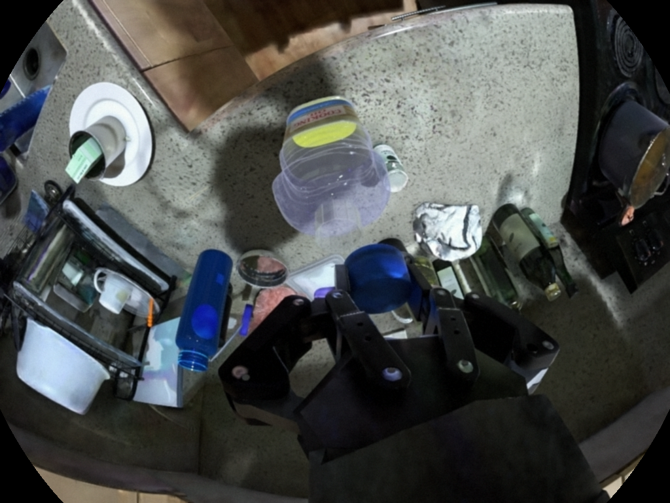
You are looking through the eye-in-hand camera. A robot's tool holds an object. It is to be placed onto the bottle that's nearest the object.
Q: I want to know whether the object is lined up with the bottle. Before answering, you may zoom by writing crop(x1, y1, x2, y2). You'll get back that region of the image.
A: crop(270, 150, 460, 340)
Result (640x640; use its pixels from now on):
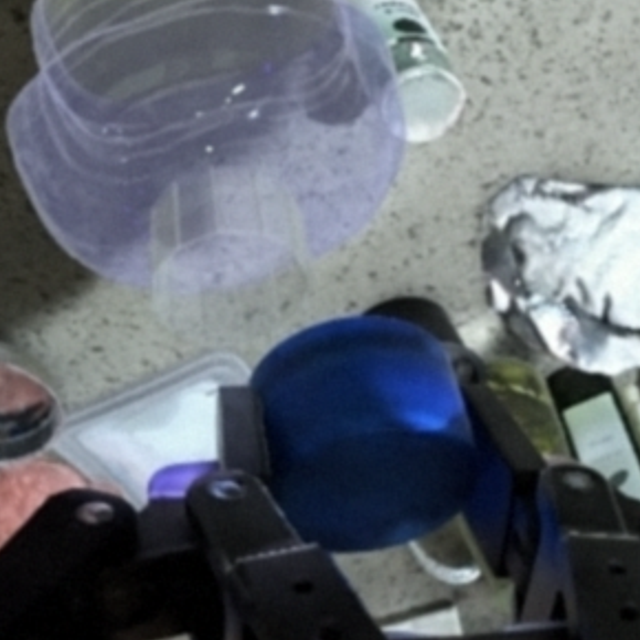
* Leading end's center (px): (348, 386)
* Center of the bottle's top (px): (231, 291)
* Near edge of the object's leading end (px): (342, 314)
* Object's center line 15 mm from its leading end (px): (360, 447)
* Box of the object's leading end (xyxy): [245, 312, 450, 448]
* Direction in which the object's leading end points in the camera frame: [-0.05, -0.73, 0.68]
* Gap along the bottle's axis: 28.1 mm
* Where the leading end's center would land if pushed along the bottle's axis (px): (327, 288)
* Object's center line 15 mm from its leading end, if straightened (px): (361, 448)
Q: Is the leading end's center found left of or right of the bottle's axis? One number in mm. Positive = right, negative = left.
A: +20.8
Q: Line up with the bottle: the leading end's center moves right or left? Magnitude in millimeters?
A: 20.8 mm left
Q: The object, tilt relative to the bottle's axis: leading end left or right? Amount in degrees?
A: 1° right
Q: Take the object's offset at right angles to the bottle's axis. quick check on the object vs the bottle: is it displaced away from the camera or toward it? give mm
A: away from the camera, 3.9 mm
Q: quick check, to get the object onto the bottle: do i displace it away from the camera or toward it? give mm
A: toward the camera, 3.9 mm
